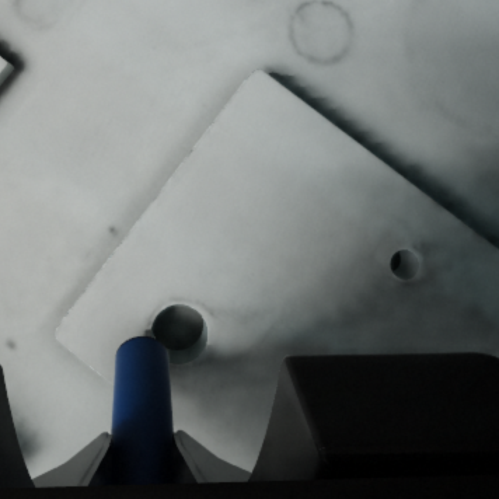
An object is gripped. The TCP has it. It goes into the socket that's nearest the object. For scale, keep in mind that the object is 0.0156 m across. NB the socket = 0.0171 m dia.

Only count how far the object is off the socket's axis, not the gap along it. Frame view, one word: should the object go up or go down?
up
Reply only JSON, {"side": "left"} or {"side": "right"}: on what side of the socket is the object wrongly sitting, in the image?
{"side": "left"}
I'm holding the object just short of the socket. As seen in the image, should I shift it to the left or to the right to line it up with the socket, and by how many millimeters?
To the right, 11.3 mm
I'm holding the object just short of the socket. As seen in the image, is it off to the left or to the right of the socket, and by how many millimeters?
To the left, 11.3 mm
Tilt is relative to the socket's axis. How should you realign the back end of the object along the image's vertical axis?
Tilt it up
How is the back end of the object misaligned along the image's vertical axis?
Tilted down
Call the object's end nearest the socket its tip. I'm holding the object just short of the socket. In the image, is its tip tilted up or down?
Up
